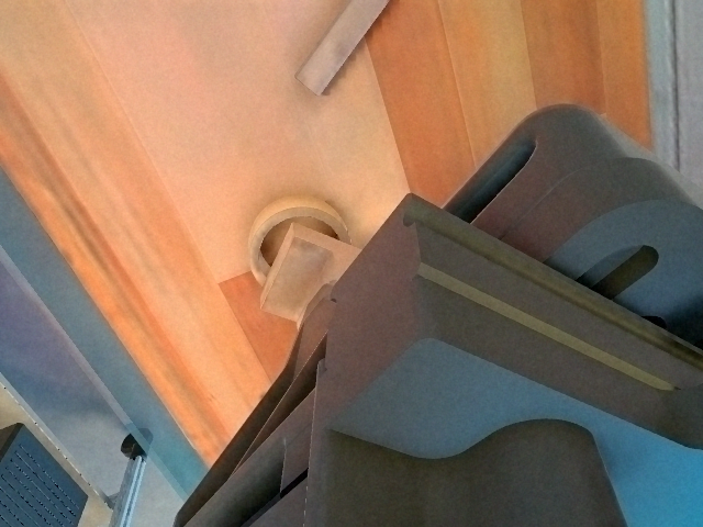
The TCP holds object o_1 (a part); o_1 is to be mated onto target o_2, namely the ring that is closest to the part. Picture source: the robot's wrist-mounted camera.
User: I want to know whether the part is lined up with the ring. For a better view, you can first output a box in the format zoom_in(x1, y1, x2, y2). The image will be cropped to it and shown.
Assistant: zoom_in(210, 160, 420, 370)
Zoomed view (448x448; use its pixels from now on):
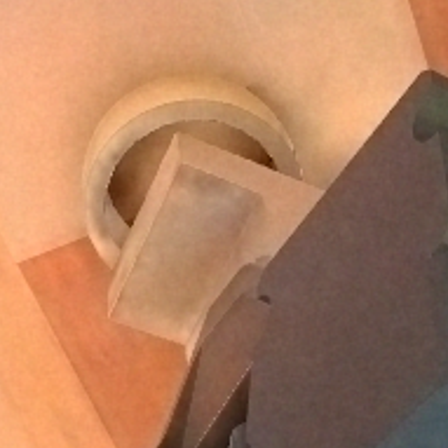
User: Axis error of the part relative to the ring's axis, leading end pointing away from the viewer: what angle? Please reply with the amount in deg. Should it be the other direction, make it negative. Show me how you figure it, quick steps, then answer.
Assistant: Leading end at (218, 235)
10 mm back along its center line: (223, 260)
If it were straight, that would be at (224, 260)
The difference has a component of 0.6 px toward the viewer
At about 5.41 px/mm, that's 0.6 / 5.41 = 0.1 mm
Its rear end leans asin(0.1 / 10) = 1° that way, so its leading end points away from the viewer
Answer: 1
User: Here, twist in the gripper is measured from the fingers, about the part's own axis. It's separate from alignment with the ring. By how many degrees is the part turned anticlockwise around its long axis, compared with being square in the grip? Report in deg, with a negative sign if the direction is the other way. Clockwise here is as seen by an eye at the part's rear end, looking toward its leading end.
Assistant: 3
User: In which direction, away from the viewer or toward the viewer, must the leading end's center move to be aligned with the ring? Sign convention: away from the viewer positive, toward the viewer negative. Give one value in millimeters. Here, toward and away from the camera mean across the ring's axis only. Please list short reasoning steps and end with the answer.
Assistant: Leading end at (218, 235), ring at (196, 205)
Gap along the axis ≈ 12.2 mm
Pushed straight on, it lands at (212, 207)
Its miss has a component of 5.7 px away from the viewer
Scale that way ≈ 4.98 px/mm
Offset = 5.7 / 4.98 = 1.1 mm
Answer: -1.1
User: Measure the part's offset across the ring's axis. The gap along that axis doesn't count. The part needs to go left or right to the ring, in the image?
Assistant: Left
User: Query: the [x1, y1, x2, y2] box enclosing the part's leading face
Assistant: [107, 129, 329, 331]
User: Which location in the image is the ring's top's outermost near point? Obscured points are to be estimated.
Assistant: (172, 100)
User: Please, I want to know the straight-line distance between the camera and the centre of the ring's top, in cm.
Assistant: 19.2 cm
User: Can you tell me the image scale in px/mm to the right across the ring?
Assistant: 5.5
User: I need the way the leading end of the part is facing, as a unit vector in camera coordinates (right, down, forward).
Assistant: [-0.15, -0.40, 0.90]
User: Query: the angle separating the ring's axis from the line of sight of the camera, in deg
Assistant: 24 deg
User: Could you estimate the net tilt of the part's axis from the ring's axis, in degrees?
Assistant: 1 deg
